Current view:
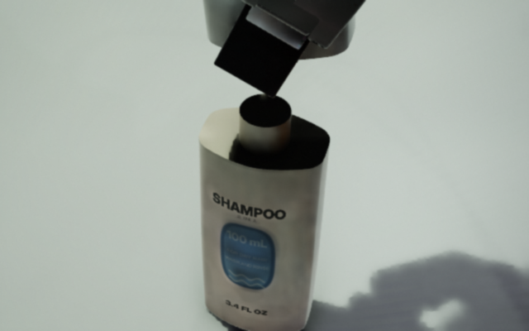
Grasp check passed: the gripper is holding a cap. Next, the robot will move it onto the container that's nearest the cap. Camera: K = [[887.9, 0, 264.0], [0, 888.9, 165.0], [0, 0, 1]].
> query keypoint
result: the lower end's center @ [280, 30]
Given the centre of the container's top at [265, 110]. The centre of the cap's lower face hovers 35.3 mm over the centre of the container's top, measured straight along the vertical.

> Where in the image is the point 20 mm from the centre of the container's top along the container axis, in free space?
[266, 63]
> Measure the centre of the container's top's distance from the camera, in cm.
30.5 cm
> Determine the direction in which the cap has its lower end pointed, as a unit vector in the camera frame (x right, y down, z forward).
[0.07, 0.74, 0.67]
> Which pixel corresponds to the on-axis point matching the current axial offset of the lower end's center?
[268, 24]
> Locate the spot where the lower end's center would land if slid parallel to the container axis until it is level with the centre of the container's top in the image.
[277, 116]
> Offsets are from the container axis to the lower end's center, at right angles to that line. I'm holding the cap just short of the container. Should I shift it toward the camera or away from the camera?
I should shift it away from the camera.
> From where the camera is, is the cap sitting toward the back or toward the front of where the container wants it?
front
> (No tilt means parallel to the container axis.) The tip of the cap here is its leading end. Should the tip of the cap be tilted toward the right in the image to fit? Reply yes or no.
no
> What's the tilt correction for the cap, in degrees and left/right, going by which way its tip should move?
5° left
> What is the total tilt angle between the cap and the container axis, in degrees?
6
